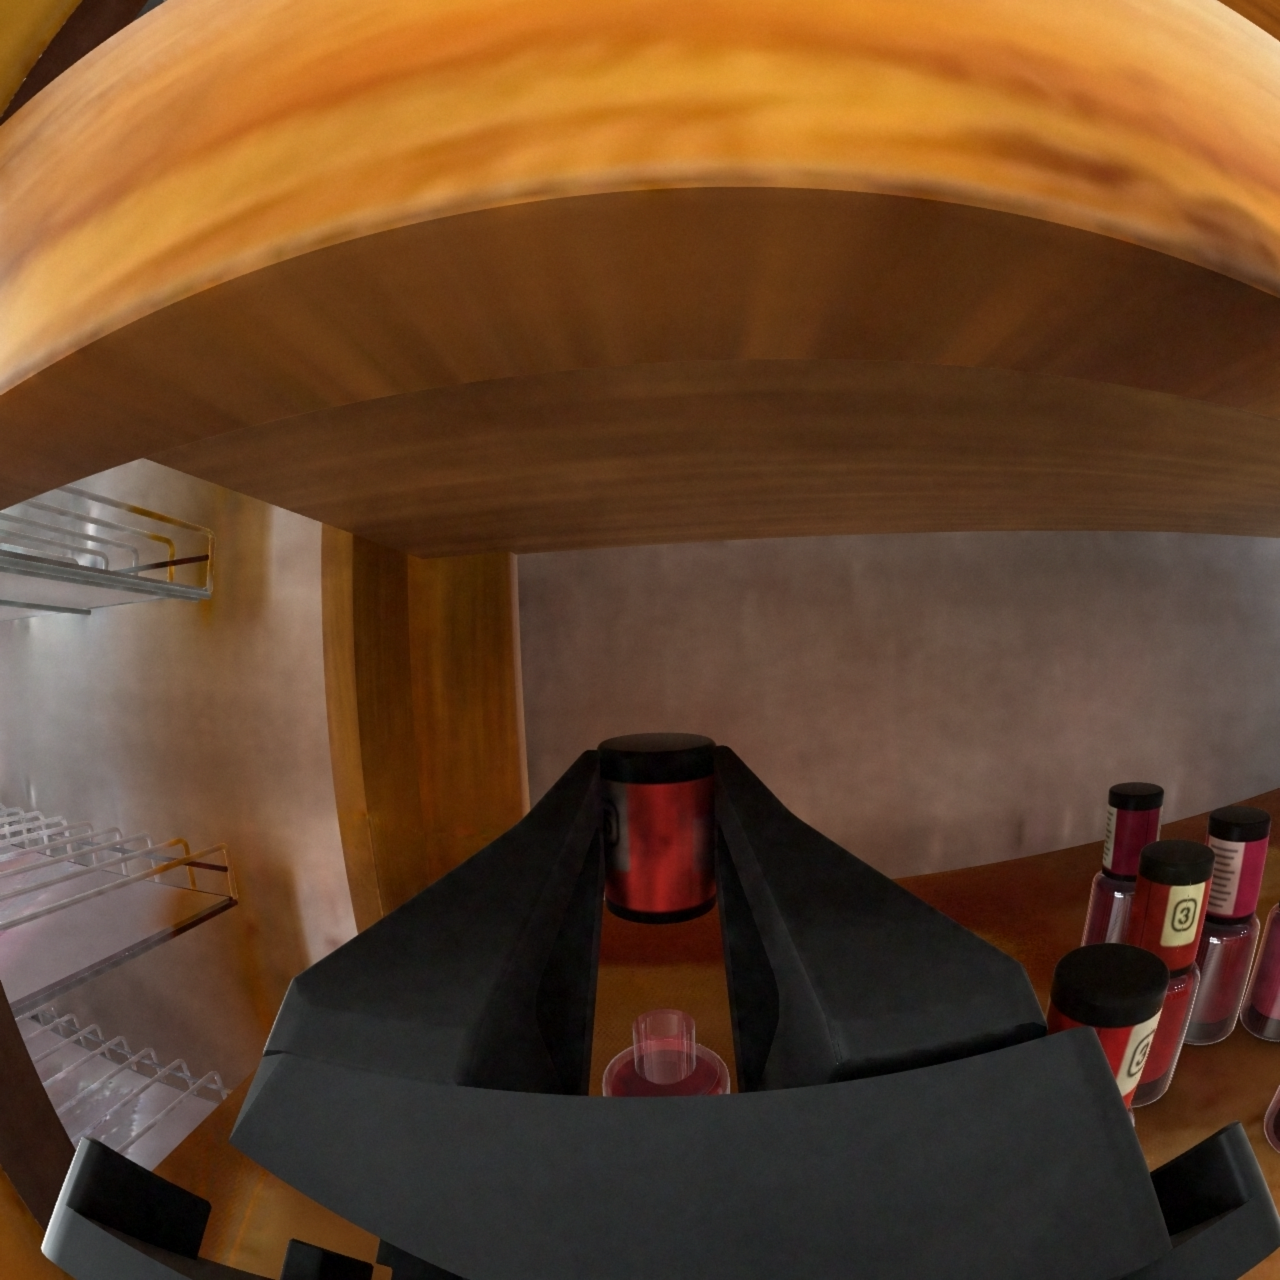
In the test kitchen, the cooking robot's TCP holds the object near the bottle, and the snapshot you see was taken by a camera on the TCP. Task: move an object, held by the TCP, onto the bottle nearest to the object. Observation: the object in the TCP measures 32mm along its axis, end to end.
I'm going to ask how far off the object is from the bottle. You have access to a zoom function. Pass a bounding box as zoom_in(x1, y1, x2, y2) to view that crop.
zoom_in(450, 660, 920, 1130)
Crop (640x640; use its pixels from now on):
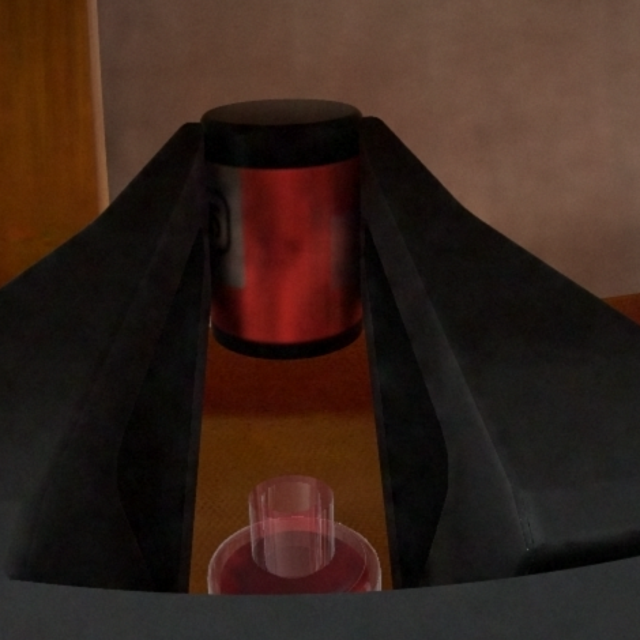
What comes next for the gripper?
It's lined up and straight, so slide it straight on.
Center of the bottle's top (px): [290, 496]
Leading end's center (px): [287, 326]
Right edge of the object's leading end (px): [363, 323]
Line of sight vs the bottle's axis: 56°
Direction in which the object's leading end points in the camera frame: [0.03, 1.00, 0.01]
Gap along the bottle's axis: 30 mm
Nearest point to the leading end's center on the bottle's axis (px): [283, 326]
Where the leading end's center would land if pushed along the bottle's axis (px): [294, 497]
